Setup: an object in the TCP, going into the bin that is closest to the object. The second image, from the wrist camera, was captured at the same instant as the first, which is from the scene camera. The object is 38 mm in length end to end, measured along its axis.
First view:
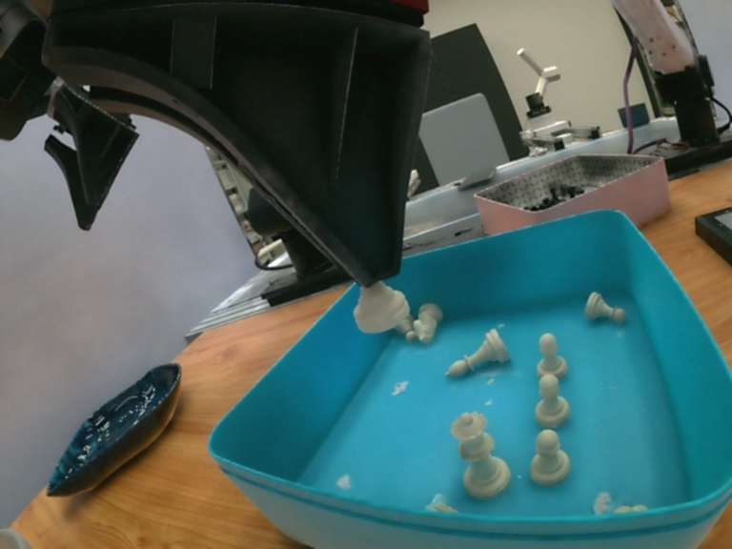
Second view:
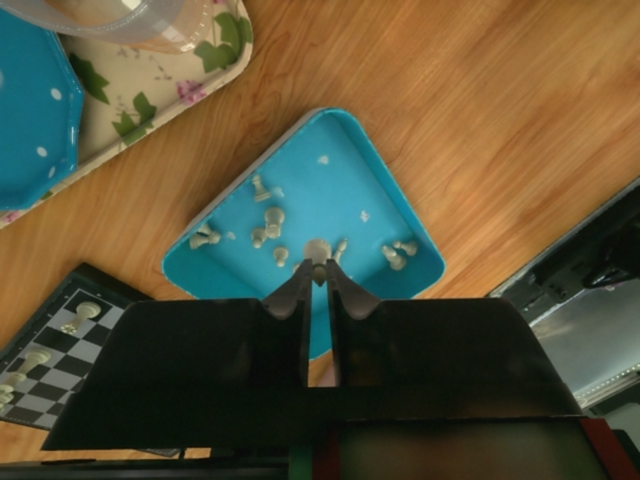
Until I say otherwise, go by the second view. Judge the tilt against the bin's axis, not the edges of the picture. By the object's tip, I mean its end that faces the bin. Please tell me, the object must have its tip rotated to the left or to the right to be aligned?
To the left.

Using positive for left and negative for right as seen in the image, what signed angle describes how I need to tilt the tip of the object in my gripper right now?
4.1°

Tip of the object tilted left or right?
Right

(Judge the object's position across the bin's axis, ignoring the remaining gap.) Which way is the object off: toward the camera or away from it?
Toward the camera, 31.4 mm.

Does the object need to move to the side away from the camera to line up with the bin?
Yes
